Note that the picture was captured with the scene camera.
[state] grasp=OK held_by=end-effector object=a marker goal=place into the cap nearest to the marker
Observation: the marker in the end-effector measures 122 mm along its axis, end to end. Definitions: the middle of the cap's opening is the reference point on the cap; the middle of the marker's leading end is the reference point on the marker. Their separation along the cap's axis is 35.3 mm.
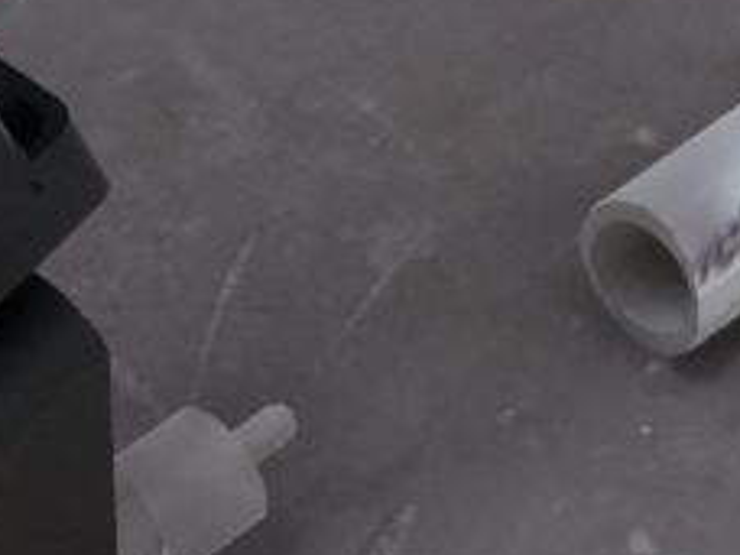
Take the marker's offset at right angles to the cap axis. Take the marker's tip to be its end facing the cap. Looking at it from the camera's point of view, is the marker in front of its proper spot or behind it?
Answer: front
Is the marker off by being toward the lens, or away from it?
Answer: Toward the lens, 3.4 mm.
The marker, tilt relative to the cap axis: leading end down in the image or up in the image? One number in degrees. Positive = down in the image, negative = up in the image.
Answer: -1
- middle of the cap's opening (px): (641, 276)
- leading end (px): (290, 413)
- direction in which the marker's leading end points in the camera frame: [0.69, -0.54, 0.49]
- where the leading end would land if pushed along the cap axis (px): (606, 194)
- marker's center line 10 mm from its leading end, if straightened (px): (197, 478)
